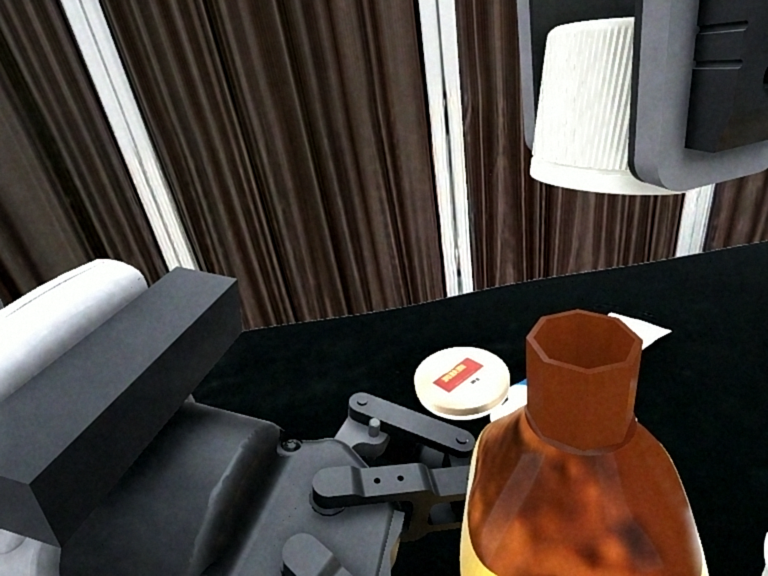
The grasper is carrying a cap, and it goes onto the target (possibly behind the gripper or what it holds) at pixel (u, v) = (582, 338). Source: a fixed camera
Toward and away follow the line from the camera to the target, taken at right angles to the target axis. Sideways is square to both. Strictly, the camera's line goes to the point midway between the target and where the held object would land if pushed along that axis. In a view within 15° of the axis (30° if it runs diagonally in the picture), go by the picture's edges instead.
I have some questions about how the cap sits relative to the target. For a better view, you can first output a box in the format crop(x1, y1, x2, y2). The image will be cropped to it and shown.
crop(328, 70, 768, 510)
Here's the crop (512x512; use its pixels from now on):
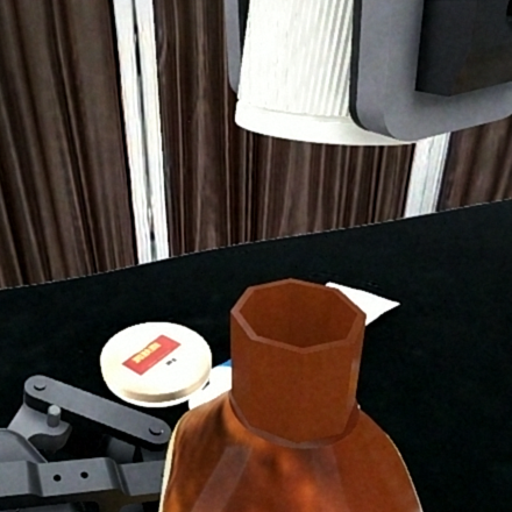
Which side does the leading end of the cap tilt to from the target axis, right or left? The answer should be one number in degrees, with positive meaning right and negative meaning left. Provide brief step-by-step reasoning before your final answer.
Leading end at x=327, y=125
10 mm back along its center line: x=340, y=61
If it were straight, that would be at x=332, y=62
The difference has a component of 7.8 px right
At about 7.21 px/mm, that's 7.8 / 7.21 = 1.1 mm
Its upper end leans asin(1.1 / 10) = 6° that way, so its leading end points left
Answer: -6
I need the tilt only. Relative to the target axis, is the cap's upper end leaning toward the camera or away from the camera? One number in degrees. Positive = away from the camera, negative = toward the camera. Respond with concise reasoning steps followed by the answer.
If it were straight, the cap would be seen about 72° from end-on
It's seen about 80° from end-on
Its upper end leans 80 - 72 = 8° away from the camera, so its leading end points toward the camera
Answer: 8
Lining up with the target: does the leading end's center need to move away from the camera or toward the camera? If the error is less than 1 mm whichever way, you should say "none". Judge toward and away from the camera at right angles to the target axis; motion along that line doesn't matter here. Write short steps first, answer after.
Leading end at x=327, y=125, target at x=296, y=312
Gap along the axis ≈ 33.7 mm
Pushed straight on, it lands at x=314, y=297
Its miss has a component of 16.6 px away from the camera
Scale that way ≈ 3.02 px/mm
Offset = 16.6 / 3.02 = 5.5 mm
Answer: toward
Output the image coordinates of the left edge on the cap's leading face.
x=235, y=119
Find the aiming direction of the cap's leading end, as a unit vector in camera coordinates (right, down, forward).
[0.00, 0.91, 0.40]
